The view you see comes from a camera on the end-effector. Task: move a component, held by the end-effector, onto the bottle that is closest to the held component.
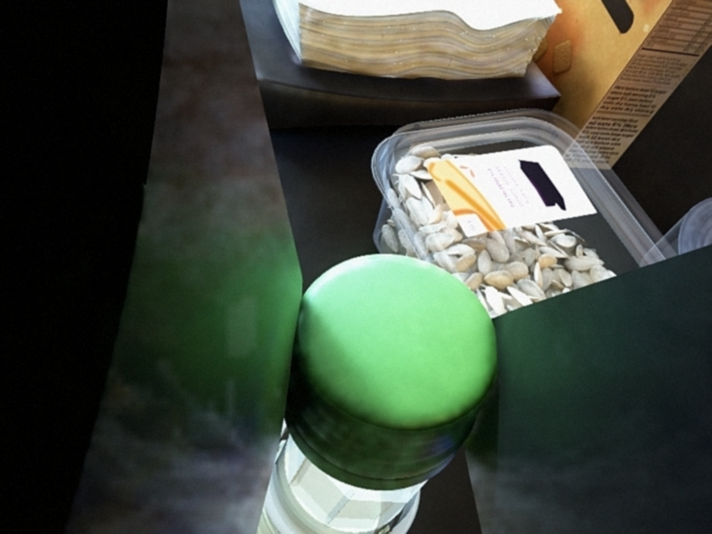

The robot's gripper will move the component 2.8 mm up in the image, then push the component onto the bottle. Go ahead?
No. That move goes the wrong way. Swing the component's upper end 7.2 degrees right and 2.1 degrees down in the image, pivoting on its lower end. Move the component 2.8 mm down in the image. Then guide it straight on.

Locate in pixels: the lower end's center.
(375, 398)

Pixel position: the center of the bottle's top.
(374, 431)

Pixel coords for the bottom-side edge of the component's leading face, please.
(377, 491)

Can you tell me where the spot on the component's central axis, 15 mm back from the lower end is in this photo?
(396, 340)

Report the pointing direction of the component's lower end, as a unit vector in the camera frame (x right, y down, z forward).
[-0.14, 0.61, 0.78]

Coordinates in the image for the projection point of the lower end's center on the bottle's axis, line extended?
(383, 418)

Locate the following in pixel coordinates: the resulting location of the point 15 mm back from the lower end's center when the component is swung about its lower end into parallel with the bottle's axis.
(412, 345)

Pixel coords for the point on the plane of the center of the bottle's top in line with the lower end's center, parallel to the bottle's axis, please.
(366, 411)
